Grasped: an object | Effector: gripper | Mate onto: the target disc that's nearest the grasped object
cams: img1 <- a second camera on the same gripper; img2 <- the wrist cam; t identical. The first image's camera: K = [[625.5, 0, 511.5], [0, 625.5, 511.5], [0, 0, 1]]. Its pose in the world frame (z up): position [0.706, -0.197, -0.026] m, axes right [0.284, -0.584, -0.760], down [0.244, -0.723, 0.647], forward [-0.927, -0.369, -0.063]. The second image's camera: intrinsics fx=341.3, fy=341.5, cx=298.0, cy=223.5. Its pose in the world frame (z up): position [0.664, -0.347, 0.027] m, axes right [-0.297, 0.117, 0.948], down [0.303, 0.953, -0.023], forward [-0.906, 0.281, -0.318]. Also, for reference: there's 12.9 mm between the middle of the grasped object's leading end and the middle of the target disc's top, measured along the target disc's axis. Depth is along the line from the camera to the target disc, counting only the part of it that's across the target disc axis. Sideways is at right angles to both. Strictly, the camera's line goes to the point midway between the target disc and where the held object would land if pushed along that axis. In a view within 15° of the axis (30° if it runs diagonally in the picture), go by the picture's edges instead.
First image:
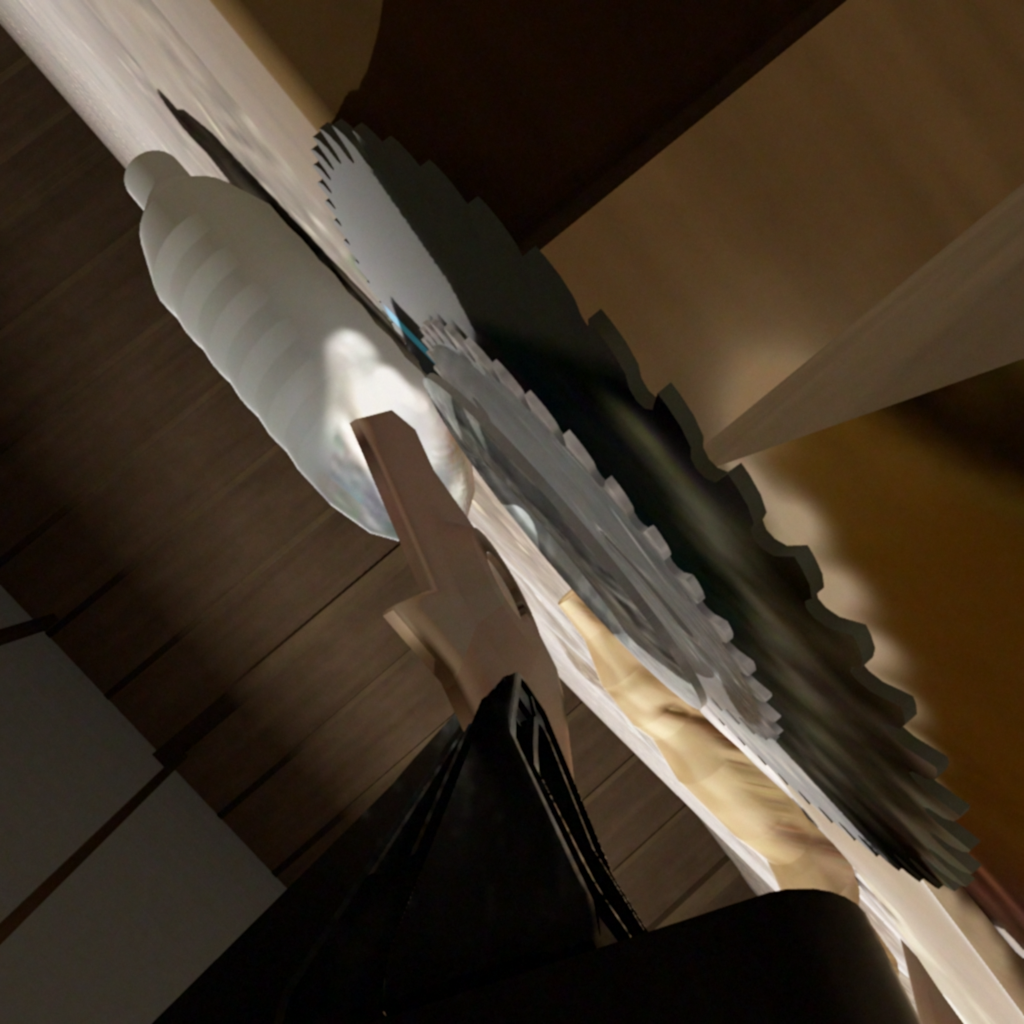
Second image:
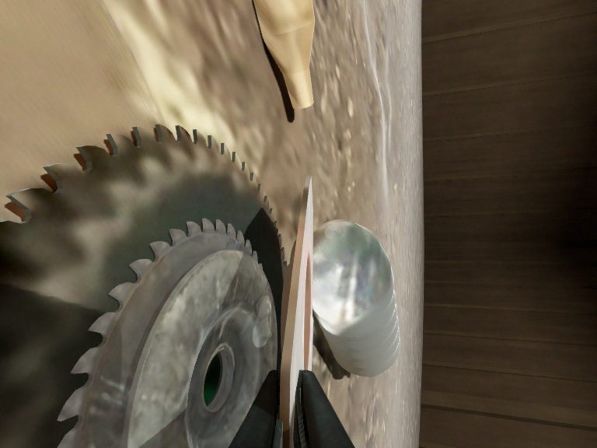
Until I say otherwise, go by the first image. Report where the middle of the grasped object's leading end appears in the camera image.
x=507, y=587
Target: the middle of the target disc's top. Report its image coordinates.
x=558, y=564
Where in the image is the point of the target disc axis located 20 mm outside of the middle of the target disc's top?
x=492, y=621
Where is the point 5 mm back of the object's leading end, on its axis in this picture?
x=491, y=595
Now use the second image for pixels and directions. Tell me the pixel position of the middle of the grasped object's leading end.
x=287, y=312
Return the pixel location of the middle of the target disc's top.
x=231, y=374
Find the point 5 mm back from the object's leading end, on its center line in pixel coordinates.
x=299, y=313
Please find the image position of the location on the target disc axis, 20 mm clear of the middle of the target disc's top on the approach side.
x=284, y=381
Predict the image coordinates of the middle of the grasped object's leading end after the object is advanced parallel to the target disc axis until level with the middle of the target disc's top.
x=257, y=310
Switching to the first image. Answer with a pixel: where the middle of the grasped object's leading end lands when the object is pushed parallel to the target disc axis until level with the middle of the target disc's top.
x=543, y=556
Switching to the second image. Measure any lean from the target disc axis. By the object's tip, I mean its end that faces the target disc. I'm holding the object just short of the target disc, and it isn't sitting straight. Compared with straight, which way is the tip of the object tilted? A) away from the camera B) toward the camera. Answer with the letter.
B
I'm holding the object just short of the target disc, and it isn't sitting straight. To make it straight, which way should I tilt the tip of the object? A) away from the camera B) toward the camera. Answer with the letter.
A
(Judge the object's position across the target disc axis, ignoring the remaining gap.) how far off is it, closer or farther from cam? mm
farther, 15.4 mm
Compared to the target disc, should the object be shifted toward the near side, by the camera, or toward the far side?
Toward the near side, 15.4 mm.
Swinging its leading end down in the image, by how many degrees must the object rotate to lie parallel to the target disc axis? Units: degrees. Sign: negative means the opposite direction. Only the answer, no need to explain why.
-2.8
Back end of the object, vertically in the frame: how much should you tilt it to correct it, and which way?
2.8°, down
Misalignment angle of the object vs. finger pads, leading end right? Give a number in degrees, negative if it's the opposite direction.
-83.2
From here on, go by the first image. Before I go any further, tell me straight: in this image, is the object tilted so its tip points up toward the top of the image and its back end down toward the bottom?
No
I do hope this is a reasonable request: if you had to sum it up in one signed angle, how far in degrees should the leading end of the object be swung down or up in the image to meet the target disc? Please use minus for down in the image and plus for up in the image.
+11.3°
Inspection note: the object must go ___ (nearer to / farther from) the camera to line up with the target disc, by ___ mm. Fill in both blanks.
Nearer to, 27.8 mm
